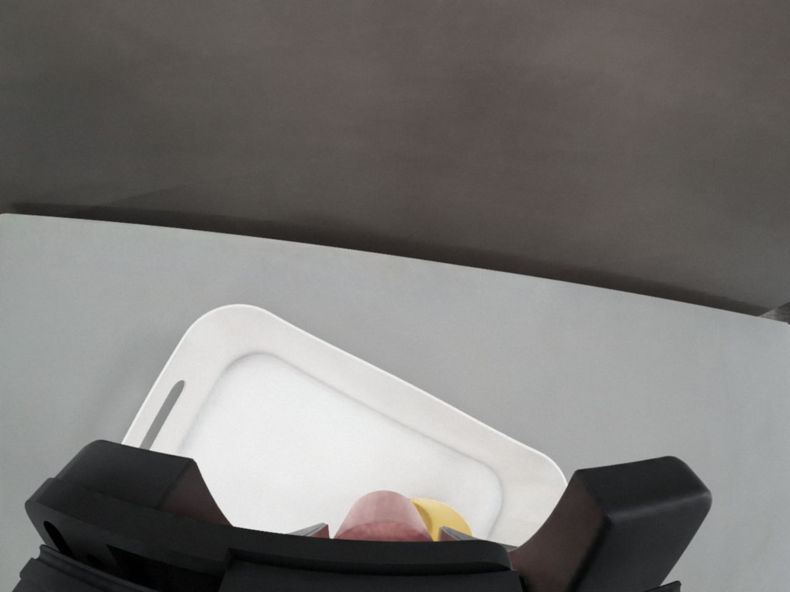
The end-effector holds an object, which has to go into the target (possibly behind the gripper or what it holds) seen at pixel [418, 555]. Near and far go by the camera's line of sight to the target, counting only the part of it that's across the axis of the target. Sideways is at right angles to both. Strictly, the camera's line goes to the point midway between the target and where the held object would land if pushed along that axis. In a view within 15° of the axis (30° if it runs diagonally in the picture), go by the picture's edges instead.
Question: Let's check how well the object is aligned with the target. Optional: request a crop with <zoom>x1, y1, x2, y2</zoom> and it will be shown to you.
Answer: <zoom>170, 252, 510, 592</zoom>
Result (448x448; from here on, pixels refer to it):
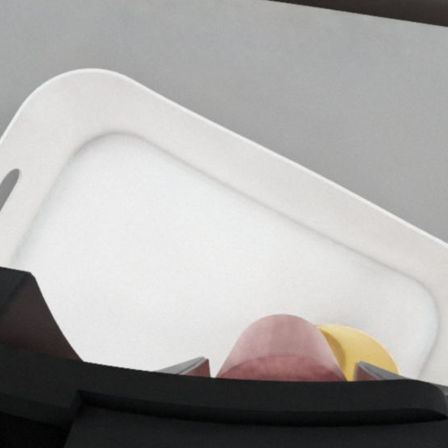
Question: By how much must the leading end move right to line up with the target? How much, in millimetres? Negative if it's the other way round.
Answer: +6.4
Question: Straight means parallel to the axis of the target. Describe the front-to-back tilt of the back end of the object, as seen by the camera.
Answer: Leaning toward the camera
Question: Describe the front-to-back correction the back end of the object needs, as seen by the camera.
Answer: Leaning away from the camera
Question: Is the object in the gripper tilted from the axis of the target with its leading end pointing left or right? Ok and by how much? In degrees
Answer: right, 6 degrees
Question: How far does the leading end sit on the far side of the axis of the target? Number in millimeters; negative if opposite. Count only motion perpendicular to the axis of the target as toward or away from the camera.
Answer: -30.9
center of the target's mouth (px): (327, 400)
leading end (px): (281, 360)
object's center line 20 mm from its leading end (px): (281, 369)
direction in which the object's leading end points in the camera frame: [-0.02, 0.37, 0.93]
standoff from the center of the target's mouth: 6.6 mm
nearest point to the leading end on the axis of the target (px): (330, 403)
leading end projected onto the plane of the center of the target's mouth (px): (280, 357)
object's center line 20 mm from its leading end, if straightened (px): (287, 369)
